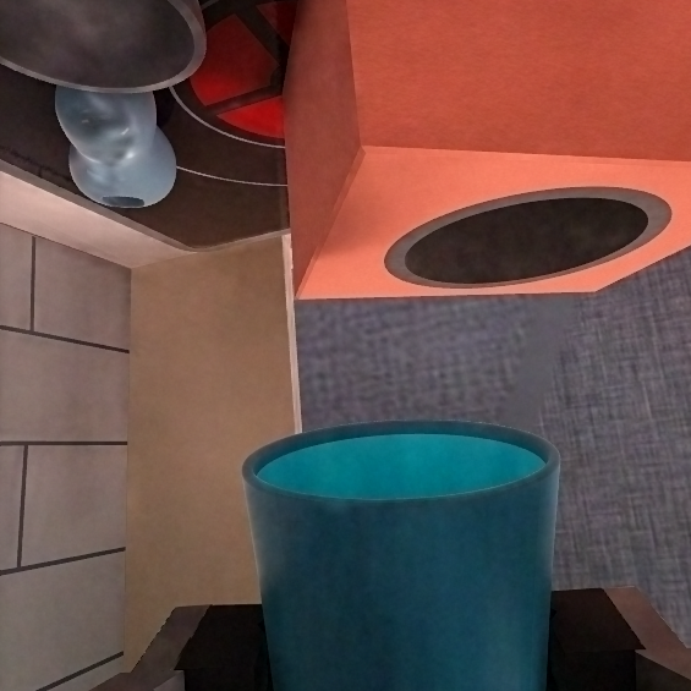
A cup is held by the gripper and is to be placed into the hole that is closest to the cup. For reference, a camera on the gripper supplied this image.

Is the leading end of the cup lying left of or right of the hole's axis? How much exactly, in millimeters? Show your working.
Leading end at [400, 449], hole at [521, 248]
Gap along the axis ≈ 33.8 mm
Pushed straight in, it lands at [376, 221]
Its miss has a component of 139.0 px left
Scale that way ≈ 5.98 px/mm
Offset = 139.0 / 5.98 = 23.2 mm
Final answer: 23.2 mm left

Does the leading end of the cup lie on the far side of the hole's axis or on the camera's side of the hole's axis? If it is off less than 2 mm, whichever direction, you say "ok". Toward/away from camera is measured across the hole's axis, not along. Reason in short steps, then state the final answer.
Leading end at [400, 449], hole at [521, 248]
Gap along the axis ≈ 33.8 mm
Pushed straight in, it lands at [376, 221]
Its miss has a component of 47.5 px towards the camera
Scale that way ≈ 2.03 px/mm
Offset = 47.5 / 2.03 = 23.4 mm
Final answer: camera's side

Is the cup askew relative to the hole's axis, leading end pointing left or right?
right

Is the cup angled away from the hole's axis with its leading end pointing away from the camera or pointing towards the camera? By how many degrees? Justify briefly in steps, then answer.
If it were straight, the cup would be seen about 89° from end-on
It's seen about 104° from end-on
Its tail end leans 104 - 89 = 15° away from the camera, so its leading end points towards the camera
Final answer: 15 deg towards
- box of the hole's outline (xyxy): [404, 197, 647, 283]
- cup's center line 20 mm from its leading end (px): [406, 594]
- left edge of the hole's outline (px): [405, 265]
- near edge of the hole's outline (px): [530, 201]
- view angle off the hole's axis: 72 deg
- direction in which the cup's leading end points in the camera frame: [-0.04, -1.00, 0.00]
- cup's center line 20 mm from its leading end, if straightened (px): [416, 608]
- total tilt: 15 deg
